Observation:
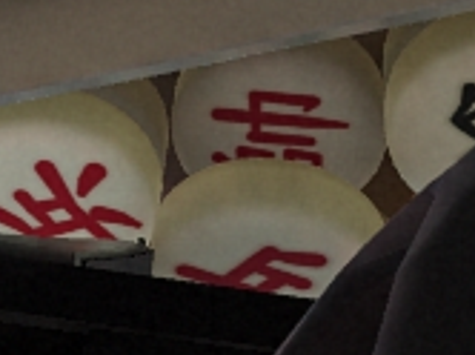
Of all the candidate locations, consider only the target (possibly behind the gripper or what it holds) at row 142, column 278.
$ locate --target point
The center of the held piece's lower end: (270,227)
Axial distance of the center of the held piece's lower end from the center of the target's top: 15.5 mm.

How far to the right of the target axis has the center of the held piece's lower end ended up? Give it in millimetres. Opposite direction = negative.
-0.3
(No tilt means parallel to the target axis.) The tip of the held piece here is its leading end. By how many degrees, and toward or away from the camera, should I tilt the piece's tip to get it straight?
8.9 degrees, away from the camera.
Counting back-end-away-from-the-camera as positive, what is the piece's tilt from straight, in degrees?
8.9 degrees
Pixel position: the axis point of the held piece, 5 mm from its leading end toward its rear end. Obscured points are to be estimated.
(268,262)
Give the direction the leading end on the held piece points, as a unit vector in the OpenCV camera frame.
[0.07, -0.78, 0.63]
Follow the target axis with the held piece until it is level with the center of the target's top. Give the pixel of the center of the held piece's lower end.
(276,142)
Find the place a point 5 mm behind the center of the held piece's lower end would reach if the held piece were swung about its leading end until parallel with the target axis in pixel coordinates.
(269,257)
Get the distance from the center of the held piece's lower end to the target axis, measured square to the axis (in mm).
0.3 mm
